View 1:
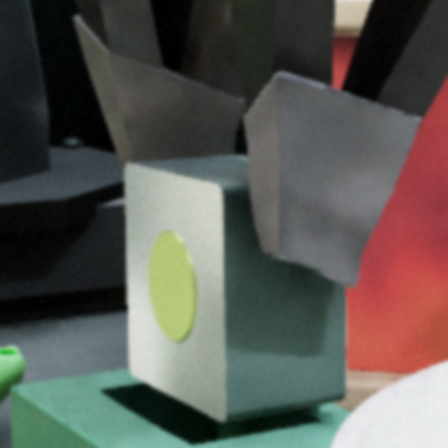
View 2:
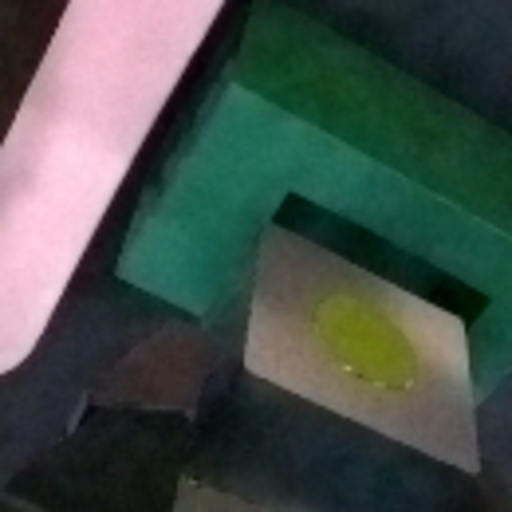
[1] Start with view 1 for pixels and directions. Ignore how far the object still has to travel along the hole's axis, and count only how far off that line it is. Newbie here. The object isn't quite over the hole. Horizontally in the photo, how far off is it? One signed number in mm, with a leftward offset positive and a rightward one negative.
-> -4.7 mm
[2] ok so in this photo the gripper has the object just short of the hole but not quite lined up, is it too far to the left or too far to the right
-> too far to the right
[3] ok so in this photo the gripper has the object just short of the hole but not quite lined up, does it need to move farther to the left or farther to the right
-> farther to the left
